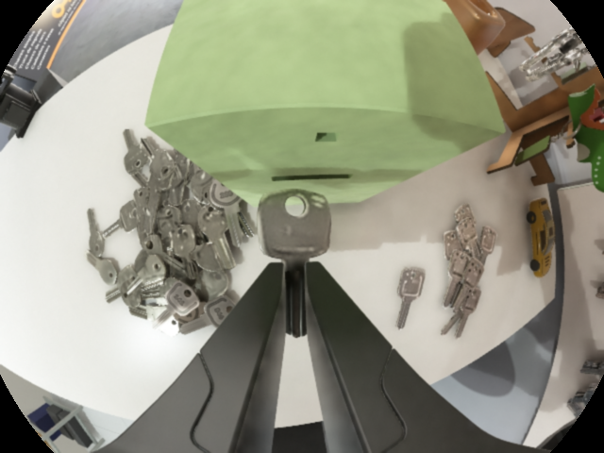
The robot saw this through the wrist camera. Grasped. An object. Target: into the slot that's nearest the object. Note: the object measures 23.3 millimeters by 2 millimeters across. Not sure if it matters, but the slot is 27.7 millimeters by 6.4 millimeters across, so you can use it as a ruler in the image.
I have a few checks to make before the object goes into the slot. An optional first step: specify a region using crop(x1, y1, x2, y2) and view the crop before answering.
crop(150, 120, 430, 400)
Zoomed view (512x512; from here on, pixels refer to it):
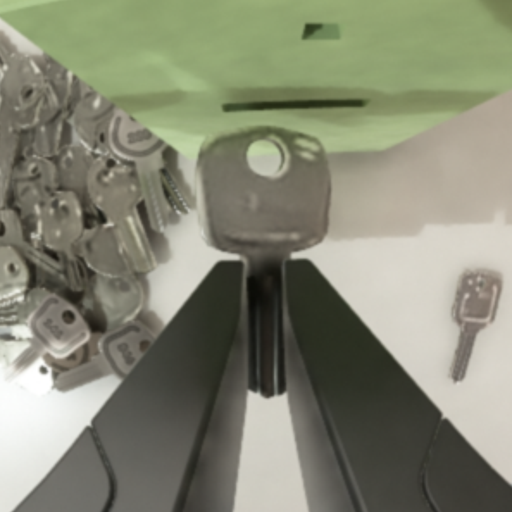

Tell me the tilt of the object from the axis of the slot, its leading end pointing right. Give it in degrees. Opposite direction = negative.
+2

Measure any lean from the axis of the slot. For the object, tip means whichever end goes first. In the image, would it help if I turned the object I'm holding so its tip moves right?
No

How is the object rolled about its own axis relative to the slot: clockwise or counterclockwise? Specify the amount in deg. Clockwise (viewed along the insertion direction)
Clockwise, 13 degrees

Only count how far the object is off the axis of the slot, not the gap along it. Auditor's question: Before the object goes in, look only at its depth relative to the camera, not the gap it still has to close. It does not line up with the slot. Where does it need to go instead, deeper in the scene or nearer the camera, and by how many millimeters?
Deeper in the scene, 7 mm

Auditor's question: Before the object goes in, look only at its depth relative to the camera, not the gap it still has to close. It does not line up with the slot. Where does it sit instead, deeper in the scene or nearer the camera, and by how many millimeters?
Nearer the camera, 7 mm

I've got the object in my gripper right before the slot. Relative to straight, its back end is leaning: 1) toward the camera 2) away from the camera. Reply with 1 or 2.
1

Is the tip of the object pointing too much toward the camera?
No

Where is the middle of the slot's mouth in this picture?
[296, 104]

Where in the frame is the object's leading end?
[264, 126]

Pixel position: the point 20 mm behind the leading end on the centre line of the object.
[266, 245]

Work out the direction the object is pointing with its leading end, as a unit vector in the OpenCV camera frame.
[-0.02, -1.00, 0.07]

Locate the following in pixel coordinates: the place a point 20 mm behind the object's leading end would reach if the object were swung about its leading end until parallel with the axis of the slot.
[270, 244]

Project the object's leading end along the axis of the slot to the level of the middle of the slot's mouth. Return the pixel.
[262, 97]

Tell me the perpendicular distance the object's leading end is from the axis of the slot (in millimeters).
9 mm
